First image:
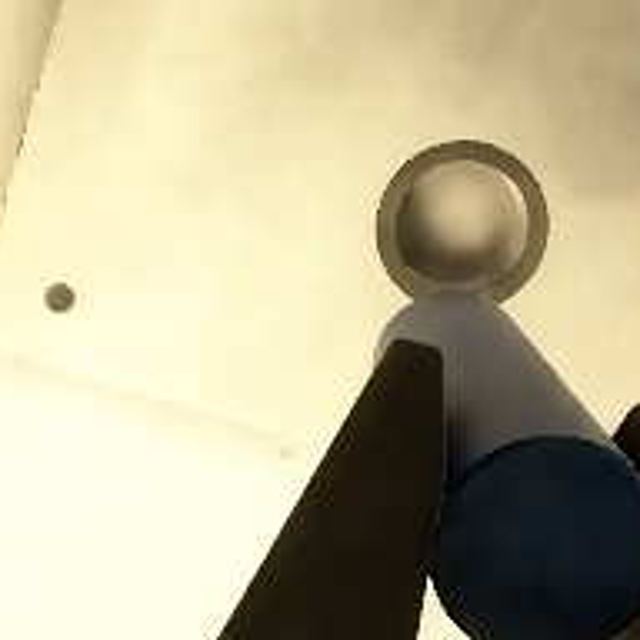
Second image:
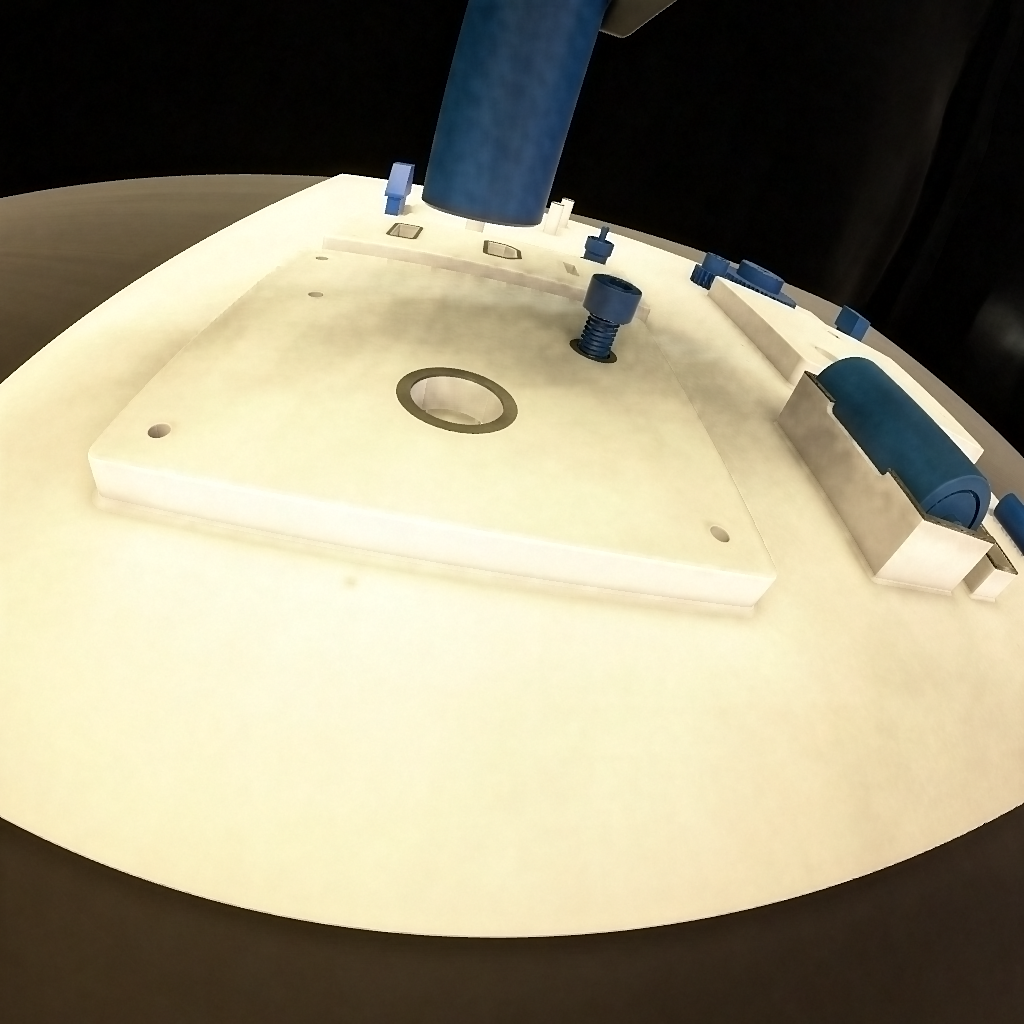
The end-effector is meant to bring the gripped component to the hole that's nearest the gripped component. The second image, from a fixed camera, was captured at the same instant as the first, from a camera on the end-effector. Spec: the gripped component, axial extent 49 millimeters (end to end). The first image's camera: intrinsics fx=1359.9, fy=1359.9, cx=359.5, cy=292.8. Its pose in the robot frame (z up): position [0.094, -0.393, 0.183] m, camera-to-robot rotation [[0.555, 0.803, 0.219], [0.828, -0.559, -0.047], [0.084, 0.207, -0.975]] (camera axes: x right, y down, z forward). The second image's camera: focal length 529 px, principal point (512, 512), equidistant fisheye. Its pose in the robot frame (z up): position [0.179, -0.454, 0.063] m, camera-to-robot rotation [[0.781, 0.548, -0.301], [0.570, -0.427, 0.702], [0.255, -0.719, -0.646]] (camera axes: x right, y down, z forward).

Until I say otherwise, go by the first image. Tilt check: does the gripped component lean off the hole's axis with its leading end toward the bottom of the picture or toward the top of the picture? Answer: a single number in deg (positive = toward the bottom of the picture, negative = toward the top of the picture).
0
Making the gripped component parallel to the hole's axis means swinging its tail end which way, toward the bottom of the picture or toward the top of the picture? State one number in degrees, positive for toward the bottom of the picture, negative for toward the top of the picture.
0
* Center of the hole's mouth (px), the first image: (462, 228)
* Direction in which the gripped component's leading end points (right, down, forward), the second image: [-0.24, 0.72, 0.65]
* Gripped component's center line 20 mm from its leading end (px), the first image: (480, 424)
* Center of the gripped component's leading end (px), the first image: (449, 367)
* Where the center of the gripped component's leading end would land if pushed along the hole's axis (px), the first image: (408, 295)
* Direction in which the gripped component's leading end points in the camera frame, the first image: [-0.07, -0.20, 0.98]
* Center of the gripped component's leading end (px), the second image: (481, 211)
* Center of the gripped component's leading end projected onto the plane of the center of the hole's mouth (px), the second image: (431, 424)
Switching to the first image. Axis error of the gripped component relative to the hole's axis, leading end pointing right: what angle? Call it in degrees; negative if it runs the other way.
1
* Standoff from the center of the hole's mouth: 35.1 mm
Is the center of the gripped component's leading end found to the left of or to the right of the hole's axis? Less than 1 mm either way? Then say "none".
Left
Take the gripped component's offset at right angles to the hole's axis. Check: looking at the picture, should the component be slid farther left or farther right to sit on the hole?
Farther right
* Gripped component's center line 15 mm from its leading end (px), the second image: (508, 105)
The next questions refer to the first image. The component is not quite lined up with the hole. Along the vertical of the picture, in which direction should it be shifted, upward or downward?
Upward
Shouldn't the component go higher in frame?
Yes
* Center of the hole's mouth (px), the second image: (457, 397)
